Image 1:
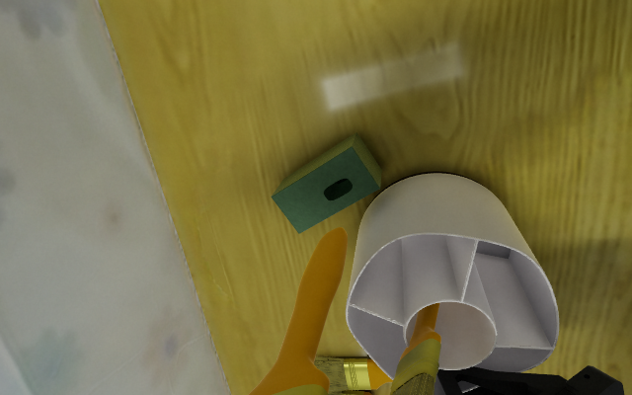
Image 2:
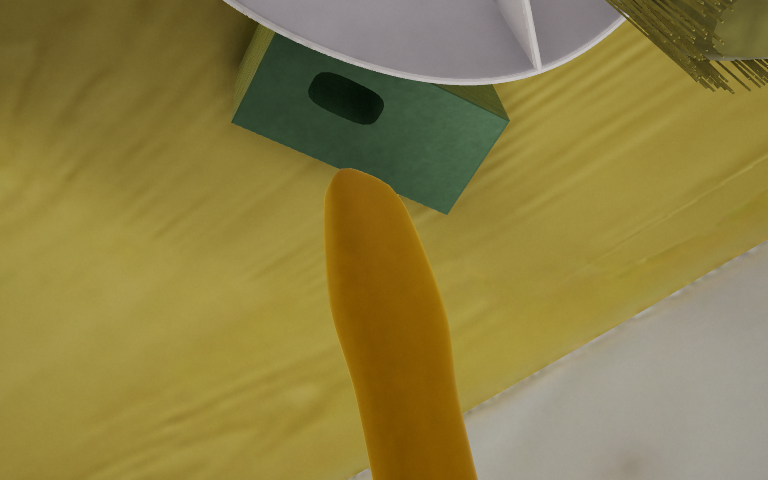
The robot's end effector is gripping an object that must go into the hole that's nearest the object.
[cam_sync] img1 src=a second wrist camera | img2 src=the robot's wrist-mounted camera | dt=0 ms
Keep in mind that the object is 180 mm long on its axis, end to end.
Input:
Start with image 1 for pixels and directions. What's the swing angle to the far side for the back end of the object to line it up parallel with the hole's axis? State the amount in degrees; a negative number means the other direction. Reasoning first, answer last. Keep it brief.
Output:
If it were straight, the object would be seen about 29° from end-on
It's seen about 31° from end-on
Its back end leans 31 - 29 = 2° to the far side, so its leading end points to the near side
So: -2
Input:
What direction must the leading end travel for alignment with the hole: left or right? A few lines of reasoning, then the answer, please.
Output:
Leading end at (335, 232), hole at (337, 189)
Gap along the axis ≈ 58.9 mm
Pushed straight in, it lands at (346, 193)
Its miss has a component of 9.2 px right
Scale that way ≈ 1.38 px/mm
Offset = 9.2 / 1.38 = 6.7 mm
So: left
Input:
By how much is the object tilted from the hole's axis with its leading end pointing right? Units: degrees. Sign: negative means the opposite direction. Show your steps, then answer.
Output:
Leading end at (335, 232)
50 mm back along its center line: (319, 284)
If it were straight, that would be at (321, 281)
The difference has a component of 1.8 px left
At about 2.1 px/mm, that's 1.8 / 2.1 = 0.9 mm
Its back end leans asin(0.9 / 50) = 1° that way, so its leading end points right
So: 1
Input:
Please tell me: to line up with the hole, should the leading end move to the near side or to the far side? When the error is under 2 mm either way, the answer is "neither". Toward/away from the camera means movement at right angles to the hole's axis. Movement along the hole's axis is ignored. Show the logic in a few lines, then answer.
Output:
Image 1: leading end at (335, 232), hole at (337, 189)
Image 2: leading end at (360, 180), hole at (346, 98)
Let g be the gap along the axis, d the offset away from image 1's camera, and s the offset to the right in image 1
s ≈ 6.7 mm
In image 1 it looks 24.3 mm out along the axis: 0.4 g + 0.92 d - 0.03 s = 24.3
In image 2 it looks 18.4 mm out along the axis: 0.42 g - 0.09 d - 0.9 s = 18.4
Solving: g = 58.4 mm, d = 1.2 mm
So: neither
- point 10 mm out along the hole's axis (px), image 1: (336, 195)
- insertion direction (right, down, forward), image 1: [0.18, -0.39, 0.90]
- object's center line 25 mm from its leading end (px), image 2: (374, 243)
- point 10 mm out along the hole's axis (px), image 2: (348, 114)
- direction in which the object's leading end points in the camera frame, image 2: [-0.13, -0.56, 0.82]
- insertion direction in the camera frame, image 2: [-0.09, -0.55, 0.83]
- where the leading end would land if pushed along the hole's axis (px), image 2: (345, 76)
